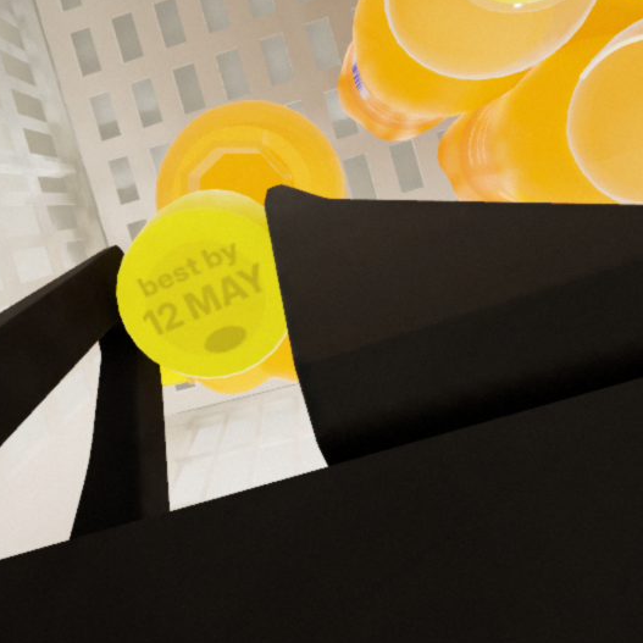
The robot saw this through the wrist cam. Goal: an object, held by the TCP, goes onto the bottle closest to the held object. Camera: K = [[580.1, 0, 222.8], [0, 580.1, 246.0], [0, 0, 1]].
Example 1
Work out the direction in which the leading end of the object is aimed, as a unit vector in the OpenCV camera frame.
[0.08, -0.25, 0.97]
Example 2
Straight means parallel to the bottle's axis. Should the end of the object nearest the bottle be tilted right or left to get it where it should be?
right
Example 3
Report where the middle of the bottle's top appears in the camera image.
[234, 195]
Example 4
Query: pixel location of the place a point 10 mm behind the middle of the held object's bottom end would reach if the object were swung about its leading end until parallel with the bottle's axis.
[207, 271]
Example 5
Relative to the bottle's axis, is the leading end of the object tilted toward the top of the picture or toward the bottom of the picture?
up
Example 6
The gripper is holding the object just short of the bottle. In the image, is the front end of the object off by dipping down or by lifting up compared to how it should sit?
up
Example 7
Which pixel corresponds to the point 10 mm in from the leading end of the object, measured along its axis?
[210, 281]
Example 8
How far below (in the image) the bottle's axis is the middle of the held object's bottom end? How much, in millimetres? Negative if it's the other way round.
13
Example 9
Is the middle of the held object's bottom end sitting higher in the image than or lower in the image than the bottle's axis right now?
lower
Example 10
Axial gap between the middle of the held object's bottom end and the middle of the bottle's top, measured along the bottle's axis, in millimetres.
Can't tell exactly when looking along the axis: probably 5 to 18 mm. A side view would settle it.
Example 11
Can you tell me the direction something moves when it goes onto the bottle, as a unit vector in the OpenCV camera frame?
[0.12, -0.08, 0.99]
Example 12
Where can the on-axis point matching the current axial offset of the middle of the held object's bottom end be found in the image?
[229, 195]
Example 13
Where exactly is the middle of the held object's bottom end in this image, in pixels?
[215, 264]
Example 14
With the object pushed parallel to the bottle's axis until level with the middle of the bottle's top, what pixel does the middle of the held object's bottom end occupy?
[221, 259]
